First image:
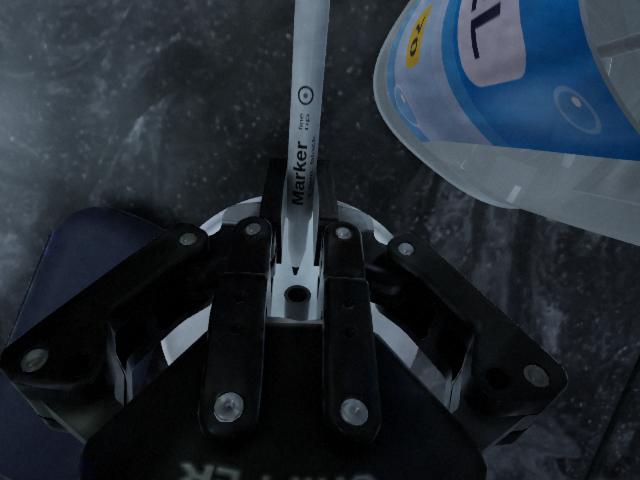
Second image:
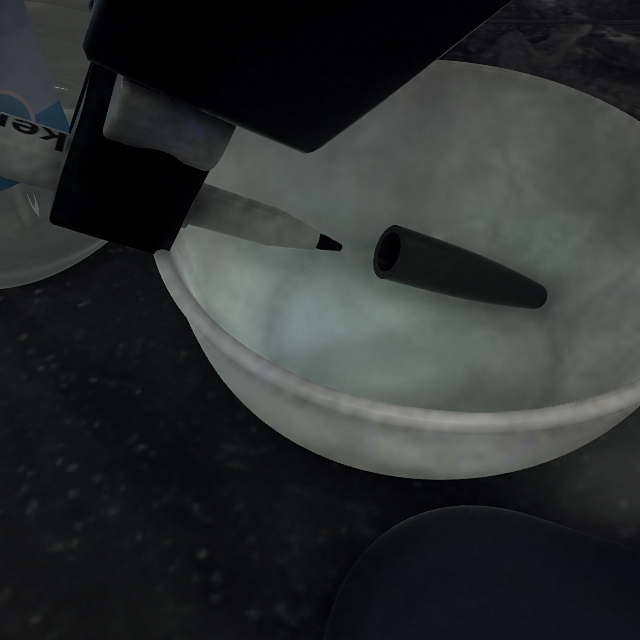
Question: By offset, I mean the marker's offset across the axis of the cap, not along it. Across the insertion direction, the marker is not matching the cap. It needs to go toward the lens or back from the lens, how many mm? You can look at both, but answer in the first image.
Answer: Toward the lens, 2 mm.
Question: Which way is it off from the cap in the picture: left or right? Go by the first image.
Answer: Left
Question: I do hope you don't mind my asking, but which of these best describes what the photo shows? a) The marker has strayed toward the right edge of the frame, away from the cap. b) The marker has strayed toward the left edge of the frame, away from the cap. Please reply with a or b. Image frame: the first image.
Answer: b
